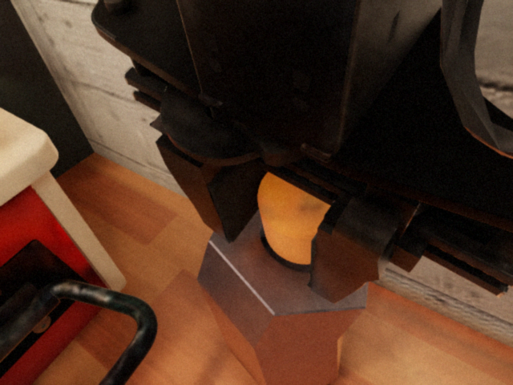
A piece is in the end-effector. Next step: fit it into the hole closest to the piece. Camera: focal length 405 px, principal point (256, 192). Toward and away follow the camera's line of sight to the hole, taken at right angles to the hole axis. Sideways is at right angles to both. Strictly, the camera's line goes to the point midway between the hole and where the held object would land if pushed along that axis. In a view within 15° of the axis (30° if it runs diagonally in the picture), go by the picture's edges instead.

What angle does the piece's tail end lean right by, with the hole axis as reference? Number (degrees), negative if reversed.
-11
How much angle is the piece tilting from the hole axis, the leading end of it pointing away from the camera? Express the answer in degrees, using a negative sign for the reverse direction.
25
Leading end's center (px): (303, 227)
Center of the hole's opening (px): (297, 239)
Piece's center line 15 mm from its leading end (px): (303, 209)
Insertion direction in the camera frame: [-0.26, 0.69, 0.68]
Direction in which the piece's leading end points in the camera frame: [0.11, 0.47, 0.88]
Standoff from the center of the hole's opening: 6.1 mm
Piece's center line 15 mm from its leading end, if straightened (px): (319, 198)
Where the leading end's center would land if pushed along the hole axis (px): (297, 238)
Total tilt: 27°
